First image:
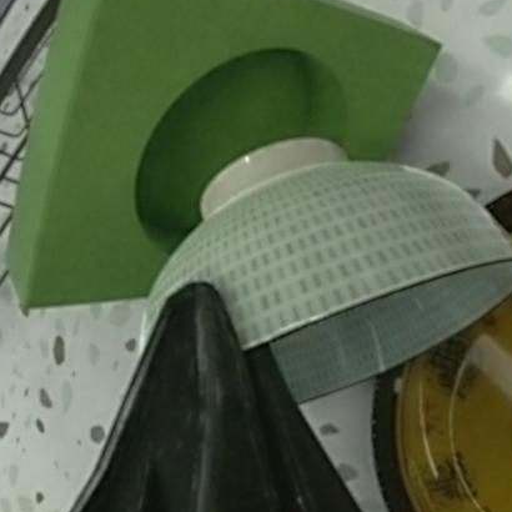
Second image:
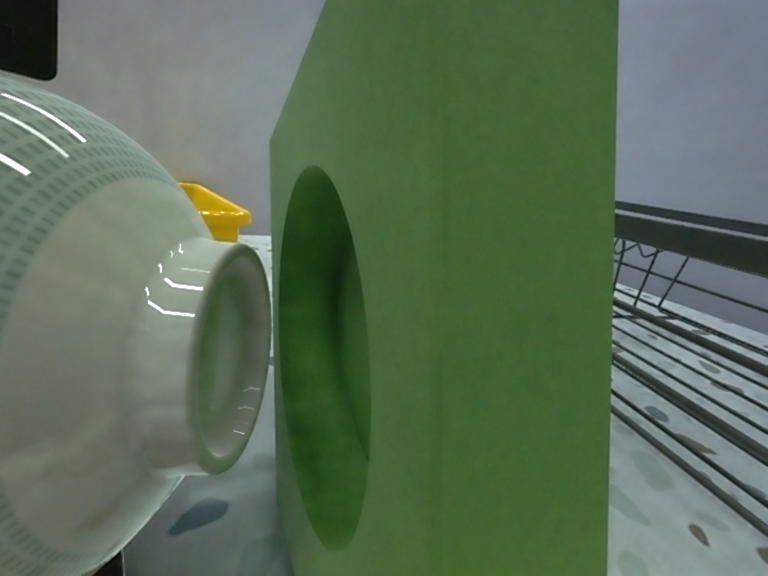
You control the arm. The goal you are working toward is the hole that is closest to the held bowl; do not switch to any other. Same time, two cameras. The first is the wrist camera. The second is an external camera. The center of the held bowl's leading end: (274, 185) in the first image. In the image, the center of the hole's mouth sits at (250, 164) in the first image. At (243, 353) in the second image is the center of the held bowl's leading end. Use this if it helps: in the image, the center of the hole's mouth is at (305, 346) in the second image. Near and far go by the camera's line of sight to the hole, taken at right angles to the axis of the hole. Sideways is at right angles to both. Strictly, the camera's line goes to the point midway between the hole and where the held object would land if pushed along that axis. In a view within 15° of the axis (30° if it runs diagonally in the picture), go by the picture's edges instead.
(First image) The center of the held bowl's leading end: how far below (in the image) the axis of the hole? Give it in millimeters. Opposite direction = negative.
-0.4

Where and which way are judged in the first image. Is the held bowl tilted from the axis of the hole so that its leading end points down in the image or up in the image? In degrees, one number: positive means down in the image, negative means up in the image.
-20.7
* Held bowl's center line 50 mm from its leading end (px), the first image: (334, 333)
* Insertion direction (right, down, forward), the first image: [-0.53, -0.55, 0.65]
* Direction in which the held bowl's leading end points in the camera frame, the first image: [-0.31, -0.82, 0.48]
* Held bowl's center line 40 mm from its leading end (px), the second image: (54, 345)
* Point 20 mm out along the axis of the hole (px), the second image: (210, 355)
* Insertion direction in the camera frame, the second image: [0.91, -0.02, 0.41]
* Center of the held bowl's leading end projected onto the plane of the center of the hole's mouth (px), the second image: (305, 347)
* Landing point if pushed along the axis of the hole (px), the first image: (251, 162)

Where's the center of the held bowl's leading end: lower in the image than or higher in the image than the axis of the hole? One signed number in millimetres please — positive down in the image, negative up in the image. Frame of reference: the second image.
0.1

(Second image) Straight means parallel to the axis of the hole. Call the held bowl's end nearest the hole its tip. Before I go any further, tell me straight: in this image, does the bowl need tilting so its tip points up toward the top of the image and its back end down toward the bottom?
Yes

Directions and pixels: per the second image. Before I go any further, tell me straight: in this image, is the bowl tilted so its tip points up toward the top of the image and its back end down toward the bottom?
No
